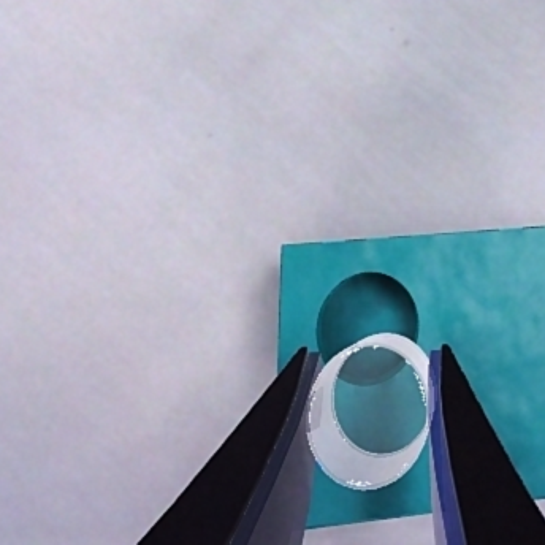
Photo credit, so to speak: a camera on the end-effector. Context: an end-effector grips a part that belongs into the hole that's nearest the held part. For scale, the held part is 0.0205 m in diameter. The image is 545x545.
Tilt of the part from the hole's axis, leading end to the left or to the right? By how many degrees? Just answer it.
5 deg right
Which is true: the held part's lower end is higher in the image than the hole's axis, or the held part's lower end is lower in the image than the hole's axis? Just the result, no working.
lower
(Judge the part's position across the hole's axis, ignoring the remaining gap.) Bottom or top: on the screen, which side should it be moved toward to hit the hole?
top
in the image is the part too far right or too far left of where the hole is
too far right
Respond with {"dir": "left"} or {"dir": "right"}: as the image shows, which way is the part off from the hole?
{"dir": "right"}
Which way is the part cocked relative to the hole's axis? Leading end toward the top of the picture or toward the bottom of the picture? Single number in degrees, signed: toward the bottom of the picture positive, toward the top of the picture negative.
3
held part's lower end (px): (383, 393)
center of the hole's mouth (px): (368, 327)
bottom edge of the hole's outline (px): (365, 386)
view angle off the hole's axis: 5 deg
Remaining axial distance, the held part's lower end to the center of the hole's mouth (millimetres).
Can't tell exactly when looking along the axis: about 0 to 14 mm. A look from the side would help.
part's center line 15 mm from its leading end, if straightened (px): (383, 410)
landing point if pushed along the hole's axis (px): (384, 385)
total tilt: 6 deg
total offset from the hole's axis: 11.5 mm
